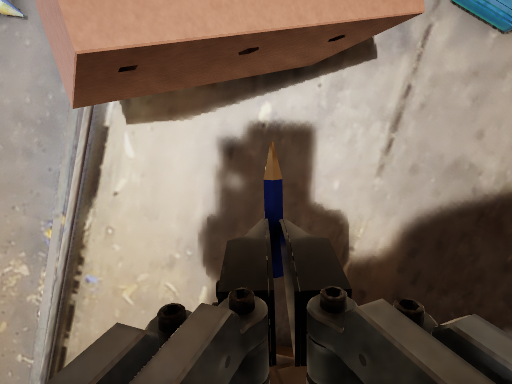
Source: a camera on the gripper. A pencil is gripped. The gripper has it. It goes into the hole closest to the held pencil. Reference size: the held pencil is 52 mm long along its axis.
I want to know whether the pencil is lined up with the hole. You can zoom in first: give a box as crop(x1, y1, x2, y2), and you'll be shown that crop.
crop(140, 0, 440, 300)
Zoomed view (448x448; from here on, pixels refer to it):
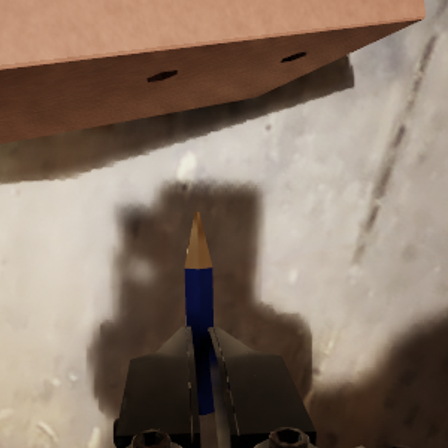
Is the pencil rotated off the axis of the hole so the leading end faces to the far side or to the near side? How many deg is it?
1.4° to the near side
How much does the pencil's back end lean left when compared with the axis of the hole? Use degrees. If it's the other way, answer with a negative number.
+12.8
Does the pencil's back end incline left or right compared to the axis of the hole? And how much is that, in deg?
12.8° left
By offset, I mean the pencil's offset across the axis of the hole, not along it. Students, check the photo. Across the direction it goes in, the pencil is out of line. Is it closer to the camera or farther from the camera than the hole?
Closer
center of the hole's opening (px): [162, 76]
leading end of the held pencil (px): [197, 211]
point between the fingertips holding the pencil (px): [199, 334]
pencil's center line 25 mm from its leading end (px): [199, 310]
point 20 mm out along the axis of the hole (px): [182, 155]
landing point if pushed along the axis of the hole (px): [160, 67]
